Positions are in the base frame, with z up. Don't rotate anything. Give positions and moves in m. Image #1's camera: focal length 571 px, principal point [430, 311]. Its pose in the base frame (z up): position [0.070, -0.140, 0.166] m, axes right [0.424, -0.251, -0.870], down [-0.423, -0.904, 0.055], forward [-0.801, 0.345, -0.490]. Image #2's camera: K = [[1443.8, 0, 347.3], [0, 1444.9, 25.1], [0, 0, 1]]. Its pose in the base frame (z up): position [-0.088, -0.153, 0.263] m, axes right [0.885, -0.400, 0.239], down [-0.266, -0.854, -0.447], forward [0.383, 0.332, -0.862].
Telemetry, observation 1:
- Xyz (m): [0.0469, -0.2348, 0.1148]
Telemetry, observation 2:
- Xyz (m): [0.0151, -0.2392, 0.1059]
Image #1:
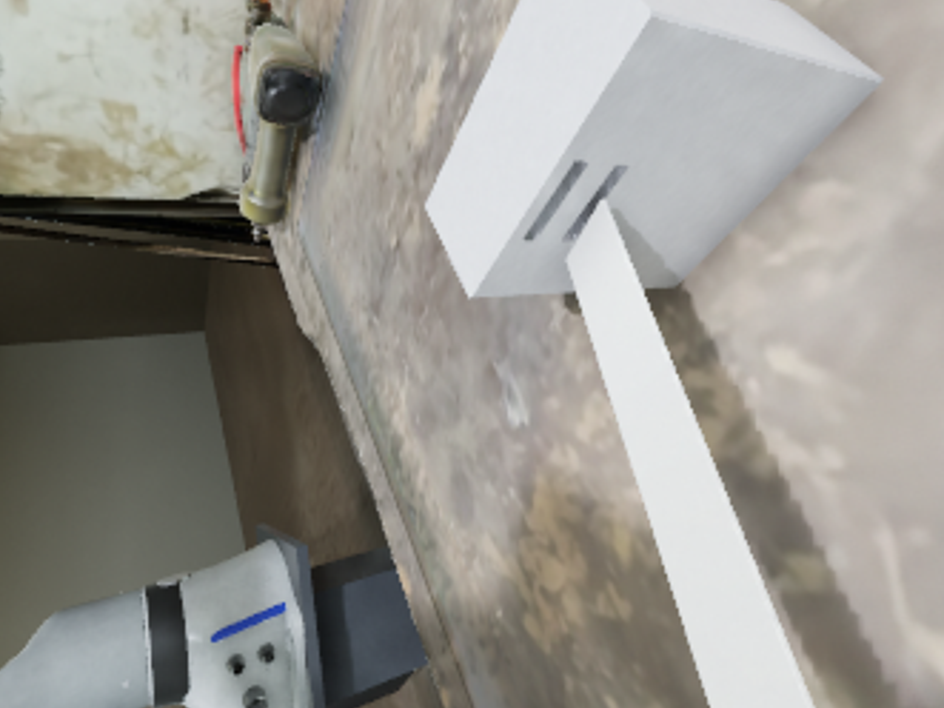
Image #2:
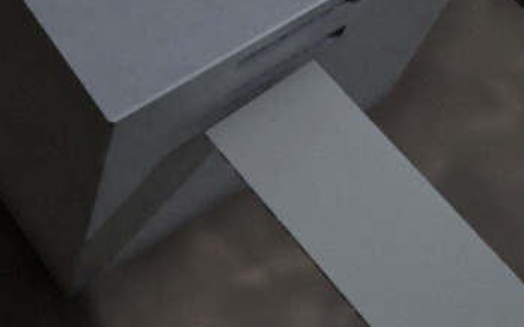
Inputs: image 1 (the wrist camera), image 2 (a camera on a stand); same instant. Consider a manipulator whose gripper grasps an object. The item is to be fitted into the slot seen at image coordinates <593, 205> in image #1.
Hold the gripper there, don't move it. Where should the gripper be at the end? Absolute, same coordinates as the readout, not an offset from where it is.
[0.0151, -0.2392, 0.1059]
